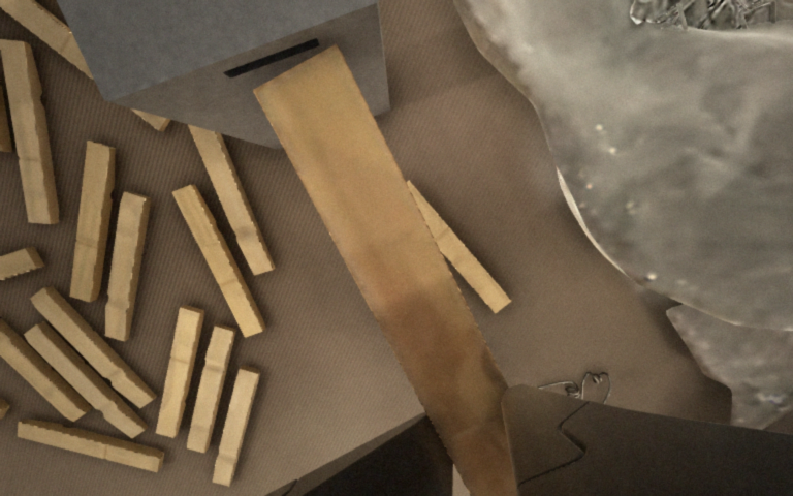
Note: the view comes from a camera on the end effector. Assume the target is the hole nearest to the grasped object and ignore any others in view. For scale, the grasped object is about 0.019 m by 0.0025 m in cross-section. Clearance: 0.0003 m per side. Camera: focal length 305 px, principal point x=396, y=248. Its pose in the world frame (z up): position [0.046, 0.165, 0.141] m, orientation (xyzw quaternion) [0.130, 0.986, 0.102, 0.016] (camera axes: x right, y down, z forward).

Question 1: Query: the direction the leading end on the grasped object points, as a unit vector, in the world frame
[0.21, -0.97, -0.08]
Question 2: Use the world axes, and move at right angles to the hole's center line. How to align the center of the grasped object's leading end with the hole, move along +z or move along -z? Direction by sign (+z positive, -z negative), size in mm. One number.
0.4
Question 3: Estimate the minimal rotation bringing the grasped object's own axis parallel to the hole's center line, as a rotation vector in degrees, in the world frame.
[-4, 0, -10]
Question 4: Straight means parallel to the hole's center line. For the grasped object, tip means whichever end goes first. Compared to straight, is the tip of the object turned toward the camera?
No
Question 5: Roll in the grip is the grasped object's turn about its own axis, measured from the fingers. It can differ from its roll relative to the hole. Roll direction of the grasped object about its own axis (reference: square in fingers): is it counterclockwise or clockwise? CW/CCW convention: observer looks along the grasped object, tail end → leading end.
clockwise
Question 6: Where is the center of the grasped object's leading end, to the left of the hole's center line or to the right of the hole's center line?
right
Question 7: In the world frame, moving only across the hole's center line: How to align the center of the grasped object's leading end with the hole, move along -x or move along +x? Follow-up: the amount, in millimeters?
+x, 3.8 mm
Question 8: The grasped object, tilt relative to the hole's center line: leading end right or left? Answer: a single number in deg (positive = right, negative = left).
-8
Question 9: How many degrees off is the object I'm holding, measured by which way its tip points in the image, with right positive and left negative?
-8°
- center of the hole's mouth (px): x=272, y=58
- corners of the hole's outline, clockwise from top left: x=221, y=72, x=316, y=38, x=320, y=45, x=230, y=78
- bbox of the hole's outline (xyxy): [221, 38, 320, 78]
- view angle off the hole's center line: 66 deg
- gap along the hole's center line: 3.1 mm
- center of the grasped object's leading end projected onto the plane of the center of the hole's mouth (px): x=290, y=53
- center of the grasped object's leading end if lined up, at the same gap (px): x=278, y=75
